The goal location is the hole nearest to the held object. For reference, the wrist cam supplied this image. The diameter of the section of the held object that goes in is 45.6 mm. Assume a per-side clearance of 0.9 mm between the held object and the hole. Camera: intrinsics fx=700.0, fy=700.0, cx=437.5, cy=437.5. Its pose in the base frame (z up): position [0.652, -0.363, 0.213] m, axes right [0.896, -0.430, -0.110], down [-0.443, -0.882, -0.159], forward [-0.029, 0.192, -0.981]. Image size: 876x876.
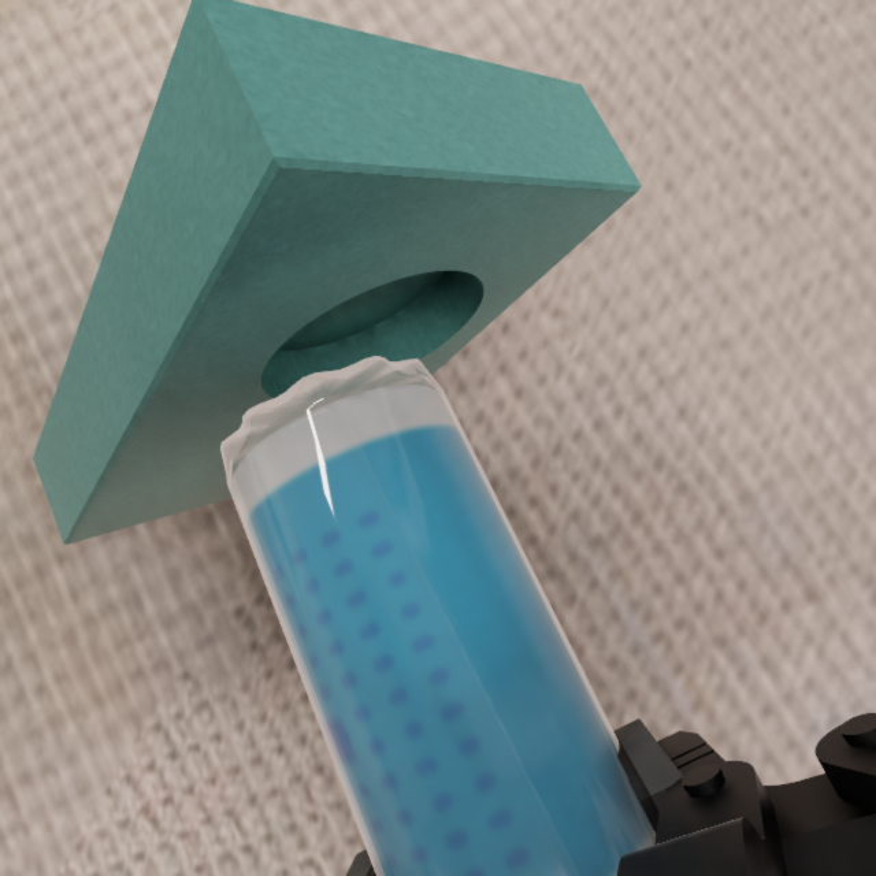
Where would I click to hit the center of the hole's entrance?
[375, 342]
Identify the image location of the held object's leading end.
[327, 413]
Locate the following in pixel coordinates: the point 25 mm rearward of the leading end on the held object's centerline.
[376, 525]
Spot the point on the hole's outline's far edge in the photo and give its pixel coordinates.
[386, 377]
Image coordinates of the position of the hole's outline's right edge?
[483, 293]
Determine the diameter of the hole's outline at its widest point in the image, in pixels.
243
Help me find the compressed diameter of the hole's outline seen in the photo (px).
86
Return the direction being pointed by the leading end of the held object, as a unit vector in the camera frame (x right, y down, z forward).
[-0.42, -0.87, 0.27]
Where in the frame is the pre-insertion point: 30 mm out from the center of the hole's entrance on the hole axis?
[441, 478]
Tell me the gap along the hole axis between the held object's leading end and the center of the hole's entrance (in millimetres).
7.5
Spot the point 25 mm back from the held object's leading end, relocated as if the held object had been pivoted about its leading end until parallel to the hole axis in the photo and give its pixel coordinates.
[379, 526]
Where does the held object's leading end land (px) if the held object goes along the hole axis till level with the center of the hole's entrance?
[312, 380]
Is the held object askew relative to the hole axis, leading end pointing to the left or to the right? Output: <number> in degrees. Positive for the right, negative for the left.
1
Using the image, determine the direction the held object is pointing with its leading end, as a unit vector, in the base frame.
[0.00, 1.00, -0.09]
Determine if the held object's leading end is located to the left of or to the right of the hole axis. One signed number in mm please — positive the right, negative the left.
-14.7
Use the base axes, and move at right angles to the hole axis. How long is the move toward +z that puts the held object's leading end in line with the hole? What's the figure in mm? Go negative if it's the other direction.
3.3
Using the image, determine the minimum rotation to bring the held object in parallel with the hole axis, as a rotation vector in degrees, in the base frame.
[5, 0, 0]
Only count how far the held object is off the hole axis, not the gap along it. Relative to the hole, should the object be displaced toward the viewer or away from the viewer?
Toward the viewer
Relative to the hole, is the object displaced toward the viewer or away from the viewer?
Away from the viewer
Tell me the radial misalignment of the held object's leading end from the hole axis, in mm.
15.5
